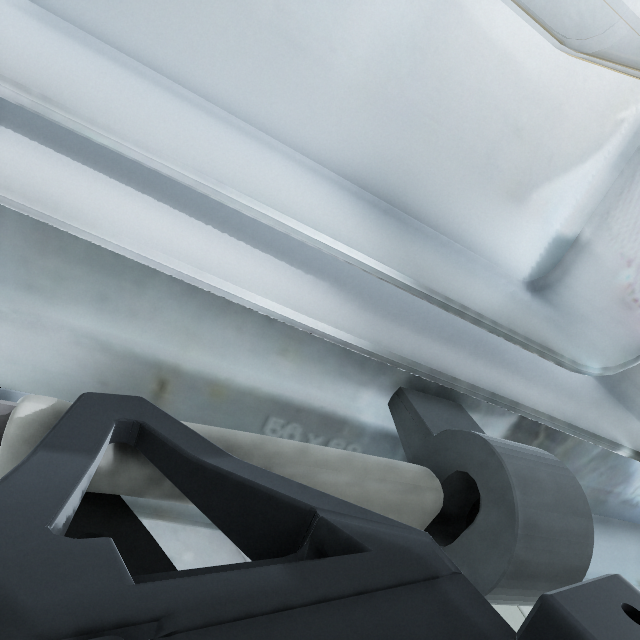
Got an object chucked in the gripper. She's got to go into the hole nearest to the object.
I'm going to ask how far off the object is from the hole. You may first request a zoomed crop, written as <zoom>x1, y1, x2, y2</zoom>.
<zoom>310, 370, 550, 610</zoom>
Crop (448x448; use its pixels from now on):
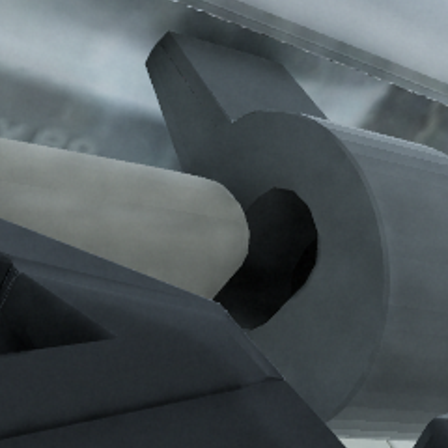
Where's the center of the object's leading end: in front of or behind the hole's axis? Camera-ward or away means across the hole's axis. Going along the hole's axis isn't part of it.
Behind
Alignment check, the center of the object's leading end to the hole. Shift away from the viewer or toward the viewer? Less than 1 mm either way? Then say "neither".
Toward
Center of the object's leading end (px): [221, 253]
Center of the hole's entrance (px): [260, 259]
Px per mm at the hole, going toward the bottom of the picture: 6.4
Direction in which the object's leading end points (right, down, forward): [0.87, 0.29, 0.41]
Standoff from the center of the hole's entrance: 2.0 mm
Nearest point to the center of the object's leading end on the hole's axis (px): [251, 258]
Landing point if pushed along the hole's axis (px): [230, 255]
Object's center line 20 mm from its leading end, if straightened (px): [127, 239]
